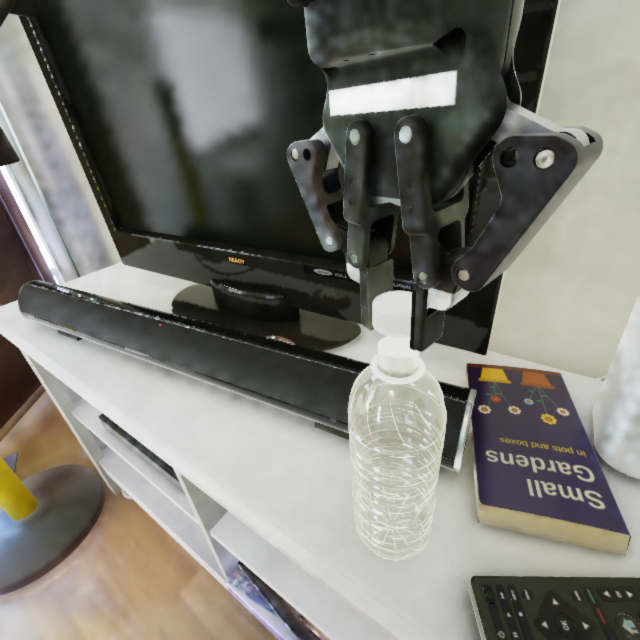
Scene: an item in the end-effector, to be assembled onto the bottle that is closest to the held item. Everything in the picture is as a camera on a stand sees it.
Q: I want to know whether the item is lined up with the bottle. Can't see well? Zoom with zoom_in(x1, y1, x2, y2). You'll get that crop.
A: zoom_in(340, 280, 440, 380)
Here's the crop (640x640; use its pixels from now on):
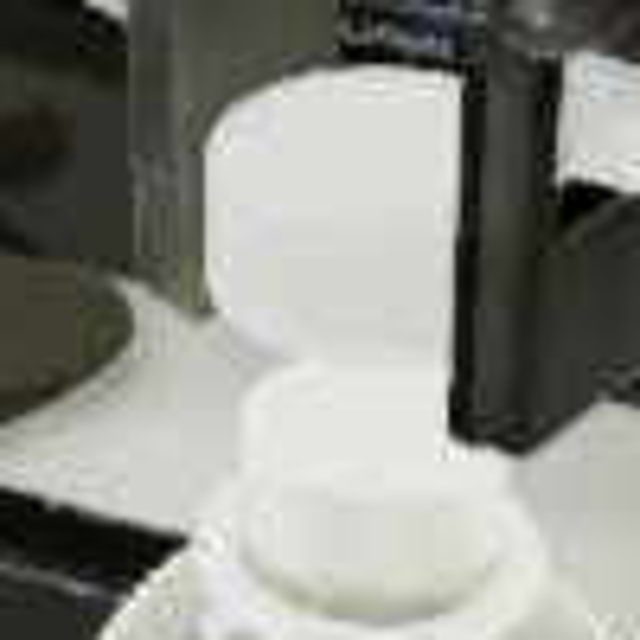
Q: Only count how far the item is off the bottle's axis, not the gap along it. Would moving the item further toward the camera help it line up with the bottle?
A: No
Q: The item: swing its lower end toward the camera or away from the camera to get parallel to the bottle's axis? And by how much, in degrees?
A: 0°
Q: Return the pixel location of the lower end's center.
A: (376, 277)
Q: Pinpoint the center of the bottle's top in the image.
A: (372, 420)
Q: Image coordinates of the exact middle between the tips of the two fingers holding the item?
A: (392, 335)
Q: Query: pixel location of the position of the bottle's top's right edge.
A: (510, 427)
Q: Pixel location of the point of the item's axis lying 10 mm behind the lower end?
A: (379, 176)
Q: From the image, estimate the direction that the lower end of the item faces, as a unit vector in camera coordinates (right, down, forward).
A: [0.09, 0.85, 0.52]
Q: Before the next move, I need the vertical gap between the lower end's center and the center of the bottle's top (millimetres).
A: 16.7
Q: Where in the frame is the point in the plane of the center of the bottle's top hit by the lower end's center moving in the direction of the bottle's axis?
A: (370, 435)
